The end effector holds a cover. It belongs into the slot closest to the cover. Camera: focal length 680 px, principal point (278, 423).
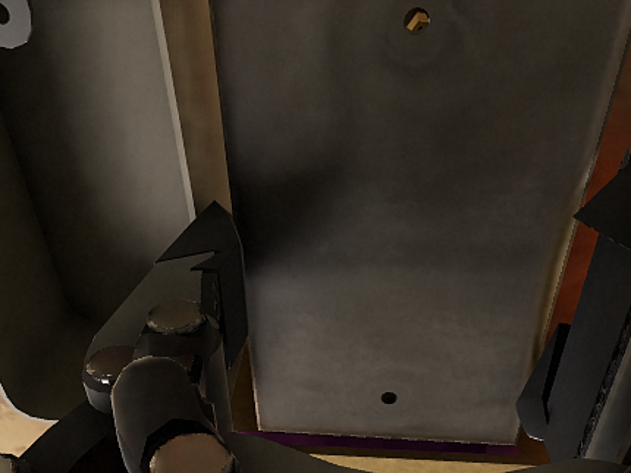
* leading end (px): (384, 436)
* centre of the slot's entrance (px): (353, 442)
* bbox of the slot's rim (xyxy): [225, 431, 488, 453]
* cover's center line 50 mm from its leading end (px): (398, 268)
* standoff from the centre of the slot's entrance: 1.1 mm
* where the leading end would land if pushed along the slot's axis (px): (384, 439)

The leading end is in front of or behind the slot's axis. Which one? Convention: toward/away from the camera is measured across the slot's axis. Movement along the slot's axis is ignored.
behind

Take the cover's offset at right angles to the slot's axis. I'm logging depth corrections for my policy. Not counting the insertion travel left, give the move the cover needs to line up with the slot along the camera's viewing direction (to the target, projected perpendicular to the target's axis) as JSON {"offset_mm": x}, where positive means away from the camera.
{"offset_mm": -1.5}

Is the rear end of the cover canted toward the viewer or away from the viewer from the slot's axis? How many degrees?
toward, 1°

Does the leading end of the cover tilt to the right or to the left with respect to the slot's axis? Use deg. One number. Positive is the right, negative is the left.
-1

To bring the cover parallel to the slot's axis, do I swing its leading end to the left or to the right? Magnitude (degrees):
right, 1°
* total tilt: 1°
